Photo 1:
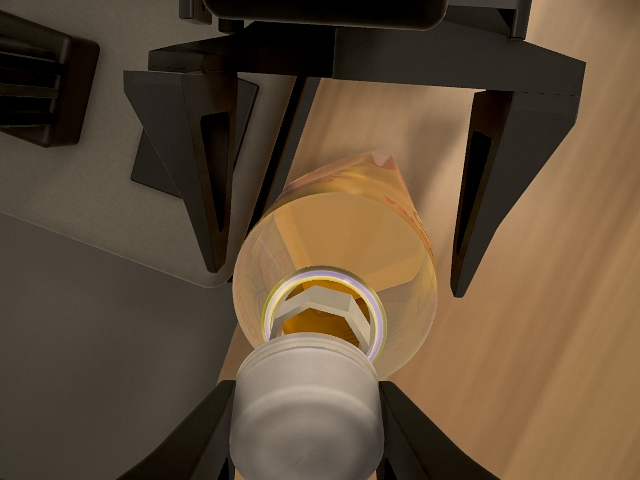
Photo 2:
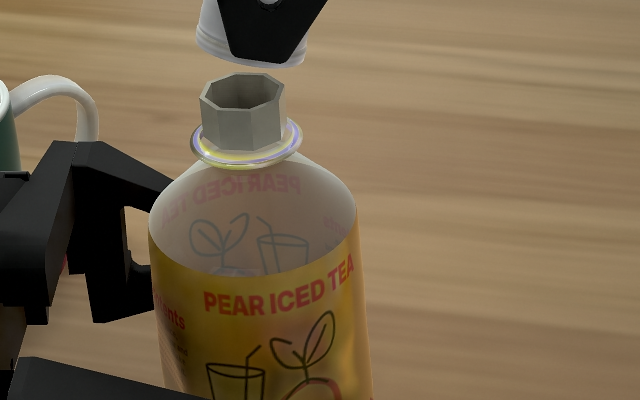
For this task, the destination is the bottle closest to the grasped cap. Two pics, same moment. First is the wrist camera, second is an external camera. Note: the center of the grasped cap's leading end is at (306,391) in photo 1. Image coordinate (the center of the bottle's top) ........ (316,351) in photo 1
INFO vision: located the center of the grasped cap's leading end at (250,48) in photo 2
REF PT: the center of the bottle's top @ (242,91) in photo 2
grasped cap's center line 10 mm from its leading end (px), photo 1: (307,427)
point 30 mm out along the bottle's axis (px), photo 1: (296,421)
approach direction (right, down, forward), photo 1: [0.11, -0.21, 0.97]
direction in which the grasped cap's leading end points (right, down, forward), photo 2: [-0.19, 0.89, 0.41]
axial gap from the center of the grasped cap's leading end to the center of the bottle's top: 13.1 mm
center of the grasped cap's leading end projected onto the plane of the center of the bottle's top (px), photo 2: (253,91)
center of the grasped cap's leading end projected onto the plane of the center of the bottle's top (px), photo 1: (314,363)

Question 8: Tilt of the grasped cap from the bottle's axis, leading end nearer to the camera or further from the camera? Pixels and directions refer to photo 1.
nearer

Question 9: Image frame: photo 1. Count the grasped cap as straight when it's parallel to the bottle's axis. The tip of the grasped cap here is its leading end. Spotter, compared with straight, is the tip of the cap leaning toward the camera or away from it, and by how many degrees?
Toward the camera, 12°

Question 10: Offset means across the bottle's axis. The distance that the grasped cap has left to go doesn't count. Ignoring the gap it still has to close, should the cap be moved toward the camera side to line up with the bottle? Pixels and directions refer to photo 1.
Yes

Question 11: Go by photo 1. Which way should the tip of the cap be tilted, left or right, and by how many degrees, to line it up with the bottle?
Right, 11 degrees

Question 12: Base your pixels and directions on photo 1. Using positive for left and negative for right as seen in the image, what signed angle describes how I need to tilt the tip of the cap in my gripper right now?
-11°
